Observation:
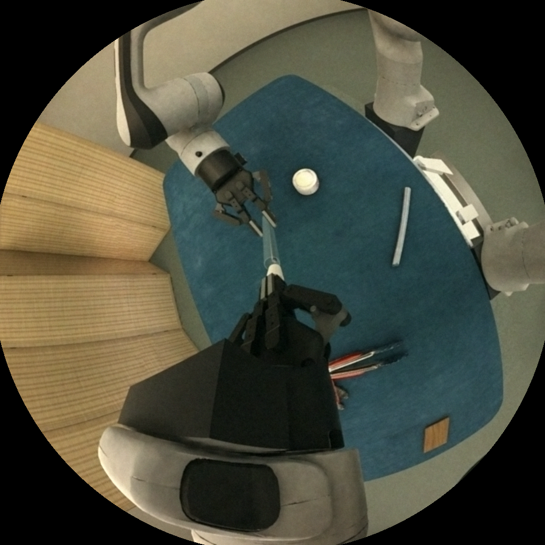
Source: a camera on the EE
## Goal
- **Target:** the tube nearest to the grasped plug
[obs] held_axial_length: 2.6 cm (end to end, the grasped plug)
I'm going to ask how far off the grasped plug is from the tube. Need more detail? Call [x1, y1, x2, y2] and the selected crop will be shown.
[220, 230, 320, 330]
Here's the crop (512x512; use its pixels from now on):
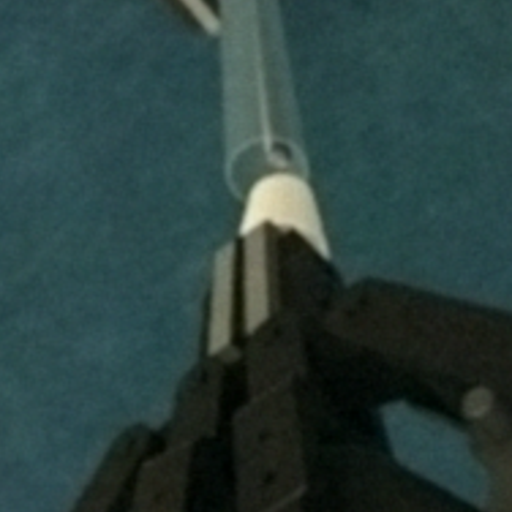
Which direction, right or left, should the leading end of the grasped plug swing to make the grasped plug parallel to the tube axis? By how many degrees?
4° left
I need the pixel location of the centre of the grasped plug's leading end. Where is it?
(281, 200)
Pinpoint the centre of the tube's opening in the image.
(267, 173)
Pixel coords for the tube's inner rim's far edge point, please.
(271, 203)
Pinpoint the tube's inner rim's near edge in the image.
(263, 141)
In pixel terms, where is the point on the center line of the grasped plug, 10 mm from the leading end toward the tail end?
(281, 222)
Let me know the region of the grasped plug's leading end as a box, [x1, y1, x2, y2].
[250, 173, 313, 226]
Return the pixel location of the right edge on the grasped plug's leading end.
(313, 197)
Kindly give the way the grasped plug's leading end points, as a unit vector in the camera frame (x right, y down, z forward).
[0.01, -0.54, 0.84]
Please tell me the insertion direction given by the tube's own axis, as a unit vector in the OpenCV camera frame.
[-0.06, -0.55, 0.83]
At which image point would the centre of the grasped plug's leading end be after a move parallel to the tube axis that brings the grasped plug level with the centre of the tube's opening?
(278, 173)
